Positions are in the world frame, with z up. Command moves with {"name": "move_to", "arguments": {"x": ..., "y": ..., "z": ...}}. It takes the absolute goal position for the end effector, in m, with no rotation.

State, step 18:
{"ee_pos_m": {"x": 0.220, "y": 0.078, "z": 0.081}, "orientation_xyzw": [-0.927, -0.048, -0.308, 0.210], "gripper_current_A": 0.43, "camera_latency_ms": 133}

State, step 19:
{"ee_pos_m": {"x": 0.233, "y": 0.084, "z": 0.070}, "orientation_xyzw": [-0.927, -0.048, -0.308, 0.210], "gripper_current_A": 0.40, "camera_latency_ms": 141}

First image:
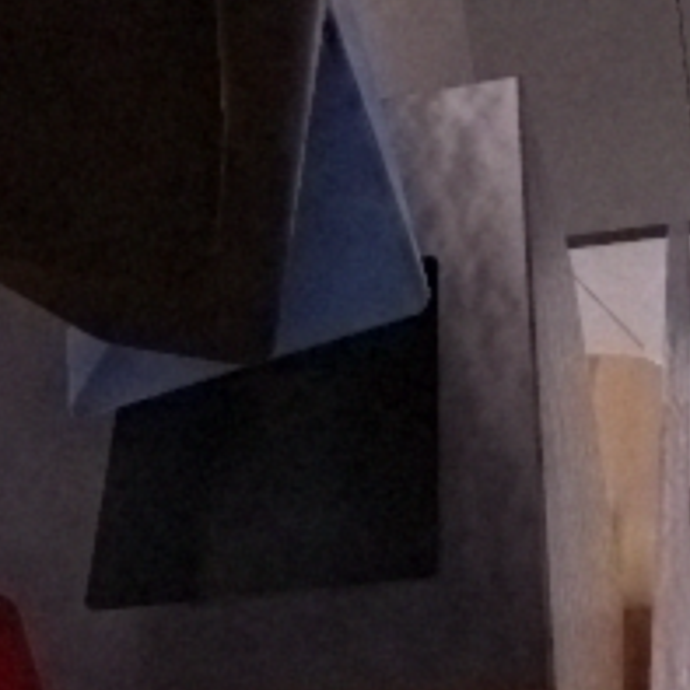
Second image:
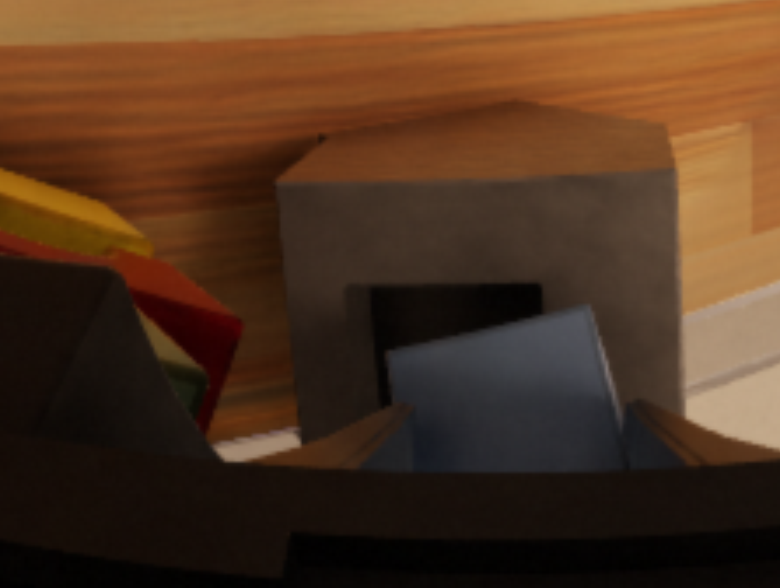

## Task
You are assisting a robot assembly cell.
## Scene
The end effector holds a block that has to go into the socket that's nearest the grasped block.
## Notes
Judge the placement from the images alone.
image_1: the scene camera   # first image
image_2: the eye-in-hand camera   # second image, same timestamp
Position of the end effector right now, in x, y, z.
{"x": 0.233, "y": 0.084, "z": 0.070}
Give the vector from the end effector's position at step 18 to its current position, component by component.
{"x": 0.013, "y": 0.006, "z": -0.011}
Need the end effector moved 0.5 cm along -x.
{"name": "move_to", "arguments": {"x": 0.228, "y": 0.084, "z": 0.070}}
